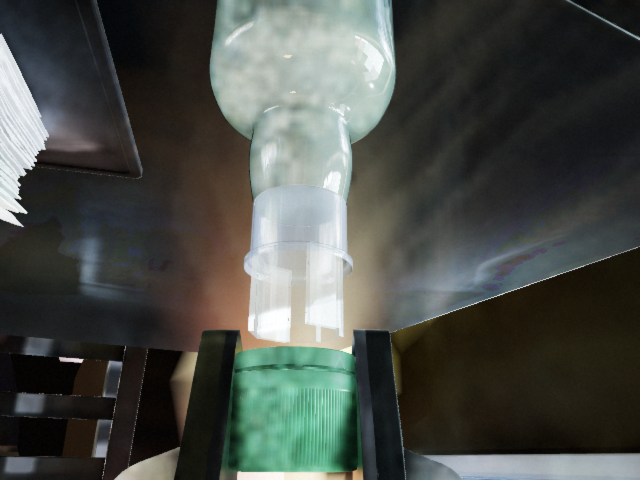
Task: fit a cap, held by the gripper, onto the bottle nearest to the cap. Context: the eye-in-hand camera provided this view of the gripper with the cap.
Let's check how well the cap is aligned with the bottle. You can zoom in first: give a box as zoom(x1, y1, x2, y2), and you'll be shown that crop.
zoom(150, 210, 420, 480)
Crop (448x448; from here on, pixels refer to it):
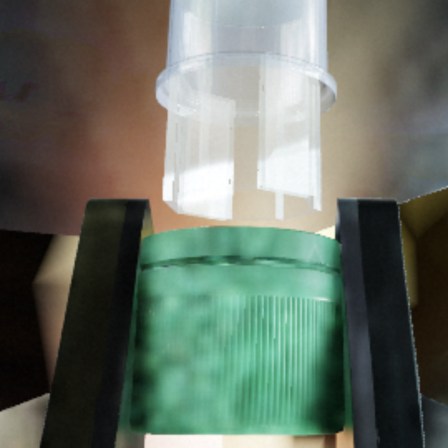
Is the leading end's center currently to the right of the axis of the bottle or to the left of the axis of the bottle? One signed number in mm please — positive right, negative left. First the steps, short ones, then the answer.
Leading end at (240, 246), bottle at (243, 205)
Gap along the axis ≈ 5.7 mm
Pushed straight on, it lands at (241, 200)
Its miss has a component of 2.0 px left
Scale that way ≈ 7.89 px/mm
Offset = 2.0 / 7.89 = 0.3 mm
So: -0.3
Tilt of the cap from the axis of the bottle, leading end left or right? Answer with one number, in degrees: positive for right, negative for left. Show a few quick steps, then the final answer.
Leading end at (240, 246)
20 mm back along its center line: (236, 423)
If it were straight, that would be at (236, 423)
The difference has a component of 0.3 px right
At about 8.8 px/mm, that's 0.3 / 8.8 = 0.0 mm
Its back end leans asin(0.0 / 20) = 0° that way
So: 0
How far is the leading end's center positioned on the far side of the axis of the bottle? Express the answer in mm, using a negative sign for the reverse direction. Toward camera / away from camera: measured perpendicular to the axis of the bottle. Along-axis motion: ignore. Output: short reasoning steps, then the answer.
Leading end at (240, 246), bottle at (243, 205)
Gap along the axis ≈ 5.7 mm
Pushed straight on, it lands at (241, 200)
Its miss has a component of 4.7 px to the near side
Scale that way ≈ 1.75 px/mm
Offset = 4.7 / 1.75 = 2.7 mm
So: -2.7
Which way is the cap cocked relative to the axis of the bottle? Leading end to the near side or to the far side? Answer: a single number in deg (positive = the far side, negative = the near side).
0
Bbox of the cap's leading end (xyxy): [138, 225, 342, 263]
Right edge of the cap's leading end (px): (342, 247)
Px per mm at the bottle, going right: 7.8
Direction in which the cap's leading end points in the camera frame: [0.00, -0.92, 0.39]
